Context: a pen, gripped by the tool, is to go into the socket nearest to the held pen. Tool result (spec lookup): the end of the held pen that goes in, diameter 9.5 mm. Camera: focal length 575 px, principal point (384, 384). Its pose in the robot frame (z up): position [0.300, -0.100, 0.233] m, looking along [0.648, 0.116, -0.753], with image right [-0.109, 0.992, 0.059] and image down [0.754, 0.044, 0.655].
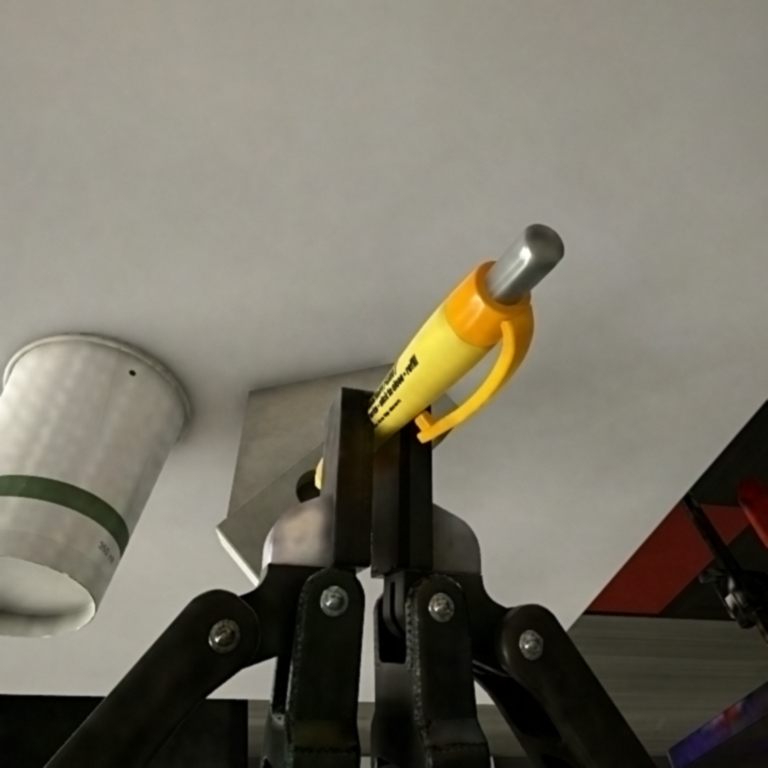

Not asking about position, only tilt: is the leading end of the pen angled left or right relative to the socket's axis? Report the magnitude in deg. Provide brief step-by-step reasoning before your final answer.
Leading end at (321, 483)
50 mm back along its center line: (359, 442)
If it were straight, that would be at (338, 431)
The difference has a component of 20.9 px right
At about 3.88 px/mm, that's 20.9 / 3.88 = 5.4 mm
Its back end leans asin(5.4 / 50) = 6° that way, so its leading end points left
=> 6° left

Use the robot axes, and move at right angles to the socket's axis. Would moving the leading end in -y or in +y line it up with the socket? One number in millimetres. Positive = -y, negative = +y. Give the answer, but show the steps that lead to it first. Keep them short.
Move right ≈ -0.1 mm, along [0.06, 1.00, -0.02]
Move down in the image ≈ -2.9 mm, along [0.41, -0.01, 0.91]
y: -0.1 × 1.0 + -2.9 × -0.01 = -0.1 mm
=> 0.1

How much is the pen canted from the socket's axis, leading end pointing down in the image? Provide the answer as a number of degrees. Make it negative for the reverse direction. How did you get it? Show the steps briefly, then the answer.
Leading end at (321, 483)
50 mm back along its center line: (359, 442)
If it were straight, that would be at (338, 431)
The difference has a component of 9.1 px down in the image
At about 3.69 px/mm, that's 9.1 / 3.69 = 2.5 mm
Its back end leans asin(2.5 / 50) = 3° that way, so its leading end points up in the image
=> -3

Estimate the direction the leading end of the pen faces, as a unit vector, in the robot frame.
[0.88, -0.17, -0.45]

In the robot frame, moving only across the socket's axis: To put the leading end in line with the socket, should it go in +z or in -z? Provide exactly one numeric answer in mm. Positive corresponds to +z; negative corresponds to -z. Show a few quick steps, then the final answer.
Move right ≈ -0.1 mm, along [0.06, 1.00, -0.02]
Move down in the image ≈ -2.9 mm, along [0.41, -0.01, 0.91]
z: -0.1 × -0.02 + -2.9 × 0.91 = -2.6 mm
=> -2.6

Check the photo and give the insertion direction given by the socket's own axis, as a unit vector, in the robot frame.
[0.91, -0.06, -0.41]

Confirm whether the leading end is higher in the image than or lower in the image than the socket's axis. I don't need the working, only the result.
lower

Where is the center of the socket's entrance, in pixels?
(316, 489)

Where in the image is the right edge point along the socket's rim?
(337, 490)

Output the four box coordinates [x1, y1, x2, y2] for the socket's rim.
[296, 469, 337, 509]

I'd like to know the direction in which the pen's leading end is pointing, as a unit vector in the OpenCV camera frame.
[-0.29, 0.36, 0.89]

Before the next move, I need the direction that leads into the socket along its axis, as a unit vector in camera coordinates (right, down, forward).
[-0.19, 0.42, 0.89]

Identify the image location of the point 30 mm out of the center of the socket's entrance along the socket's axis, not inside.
(324, 465)

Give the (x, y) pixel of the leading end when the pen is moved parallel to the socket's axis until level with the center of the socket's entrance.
(316, 497)
